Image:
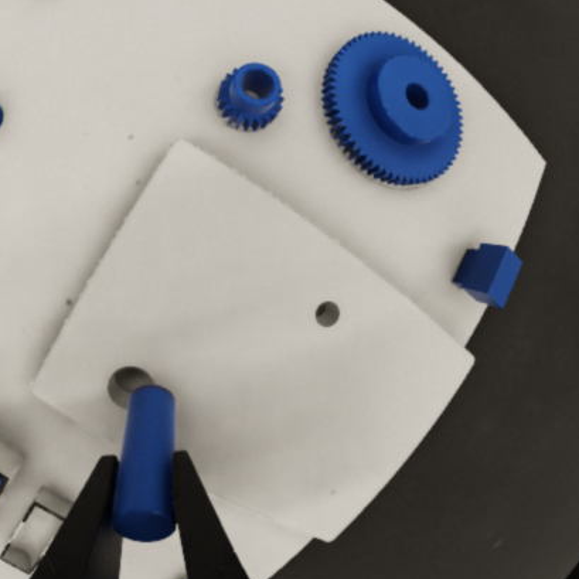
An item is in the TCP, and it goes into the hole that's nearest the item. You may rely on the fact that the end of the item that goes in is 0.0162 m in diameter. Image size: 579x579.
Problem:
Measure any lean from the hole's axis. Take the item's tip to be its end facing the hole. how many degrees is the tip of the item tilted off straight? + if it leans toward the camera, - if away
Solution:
+14.0°

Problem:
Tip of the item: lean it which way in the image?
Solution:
Right

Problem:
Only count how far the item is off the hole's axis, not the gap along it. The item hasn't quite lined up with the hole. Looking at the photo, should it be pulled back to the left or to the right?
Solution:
It should be pulled back to the left.

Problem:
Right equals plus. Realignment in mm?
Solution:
-8 mm

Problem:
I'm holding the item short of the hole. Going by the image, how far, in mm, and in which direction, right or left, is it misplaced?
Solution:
8 mm, right
